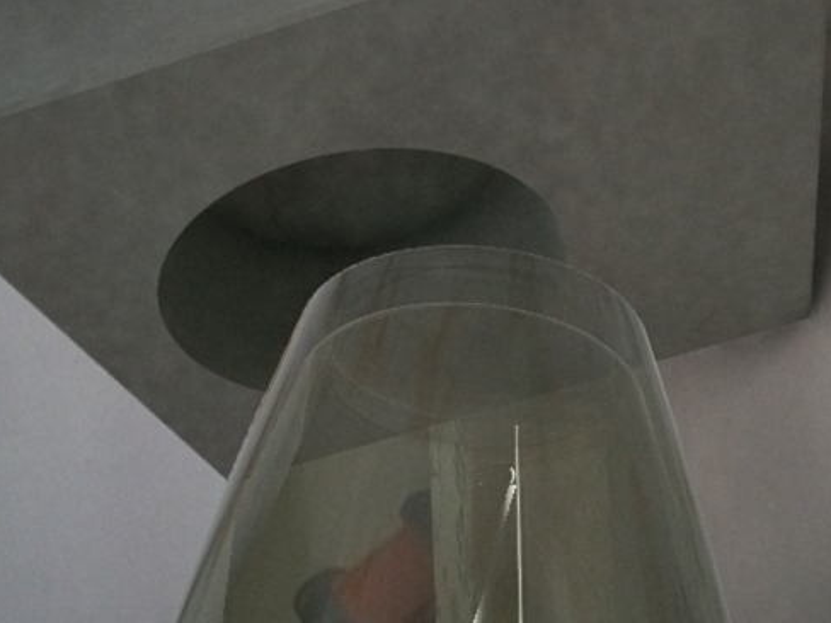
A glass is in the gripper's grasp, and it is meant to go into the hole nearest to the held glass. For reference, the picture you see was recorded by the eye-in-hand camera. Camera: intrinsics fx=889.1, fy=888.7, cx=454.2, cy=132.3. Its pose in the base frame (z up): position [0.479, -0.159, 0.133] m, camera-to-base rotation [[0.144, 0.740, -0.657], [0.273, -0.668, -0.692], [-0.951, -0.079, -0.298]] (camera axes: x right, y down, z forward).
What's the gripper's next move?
Swing the glass's tail end 13.7 degrees right, pivoting on its leading end. Shift the glass 15 mm left and 5 mm farther from the camera. Then guide it straight in.
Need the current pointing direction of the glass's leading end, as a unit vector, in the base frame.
[-0.98, 0.02, -0.22]
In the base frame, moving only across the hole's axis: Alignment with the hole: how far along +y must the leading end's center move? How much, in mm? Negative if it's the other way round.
-10
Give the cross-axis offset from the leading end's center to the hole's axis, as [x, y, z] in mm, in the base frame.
[0.8, -10.1, 12.9]
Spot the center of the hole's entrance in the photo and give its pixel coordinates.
(369, 292)
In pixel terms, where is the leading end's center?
(472, 344)
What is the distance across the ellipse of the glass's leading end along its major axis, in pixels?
346 px
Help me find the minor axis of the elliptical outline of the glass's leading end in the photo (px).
183 px
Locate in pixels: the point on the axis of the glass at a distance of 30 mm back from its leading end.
(460, 541)
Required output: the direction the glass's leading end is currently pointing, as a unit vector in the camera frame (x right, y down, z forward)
[0.07, -0.72, 0.69]
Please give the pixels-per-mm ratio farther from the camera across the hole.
3.4
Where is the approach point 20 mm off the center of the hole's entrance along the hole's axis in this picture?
(381, 394)
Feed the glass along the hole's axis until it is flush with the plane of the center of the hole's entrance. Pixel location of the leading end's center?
(454, 258)
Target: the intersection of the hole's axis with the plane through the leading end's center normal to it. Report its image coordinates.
(379, 380)
